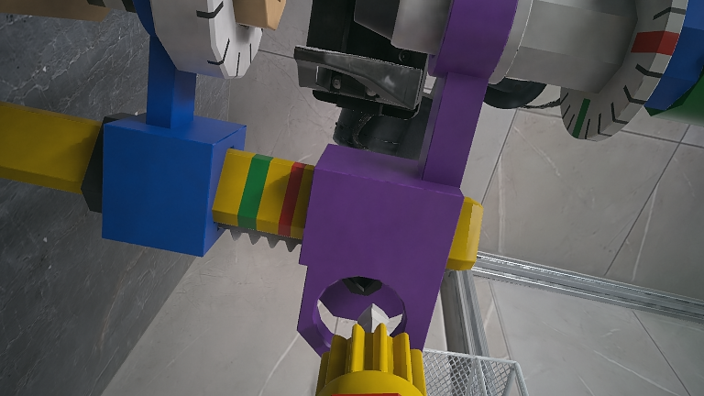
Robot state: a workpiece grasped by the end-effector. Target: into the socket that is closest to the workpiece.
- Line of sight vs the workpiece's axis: 37°

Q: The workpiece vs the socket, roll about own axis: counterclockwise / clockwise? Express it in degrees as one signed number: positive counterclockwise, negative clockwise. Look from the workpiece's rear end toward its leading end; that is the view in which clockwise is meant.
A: 1
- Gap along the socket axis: 30 mm

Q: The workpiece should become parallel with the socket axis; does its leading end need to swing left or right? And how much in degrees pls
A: Right, 1°

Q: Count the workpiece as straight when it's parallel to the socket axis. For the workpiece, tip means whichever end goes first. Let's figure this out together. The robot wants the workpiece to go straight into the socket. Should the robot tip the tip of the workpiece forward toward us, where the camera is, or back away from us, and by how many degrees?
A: Back away from us, 5 degrees.

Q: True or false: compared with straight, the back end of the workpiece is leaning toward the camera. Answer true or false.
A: false
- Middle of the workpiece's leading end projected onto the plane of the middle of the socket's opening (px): [374, 267]

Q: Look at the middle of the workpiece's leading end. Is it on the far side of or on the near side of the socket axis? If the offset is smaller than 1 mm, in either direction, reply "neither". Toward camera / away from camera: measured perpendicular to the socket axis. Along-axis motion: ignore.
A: Near side
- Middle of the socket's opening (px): [363, 277]
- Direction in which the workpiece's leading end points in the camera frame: [0.05, -0.39, 0.92]
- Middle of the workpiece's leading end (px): [373, 311]

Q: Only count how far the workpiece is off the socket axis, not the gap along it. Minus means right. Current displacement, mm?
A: -4 mm

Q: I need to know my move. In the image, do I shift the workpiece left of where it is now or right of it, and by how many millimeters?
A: Left of it, 4 mm
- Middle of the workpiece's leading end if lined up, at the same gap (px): [359, 321]
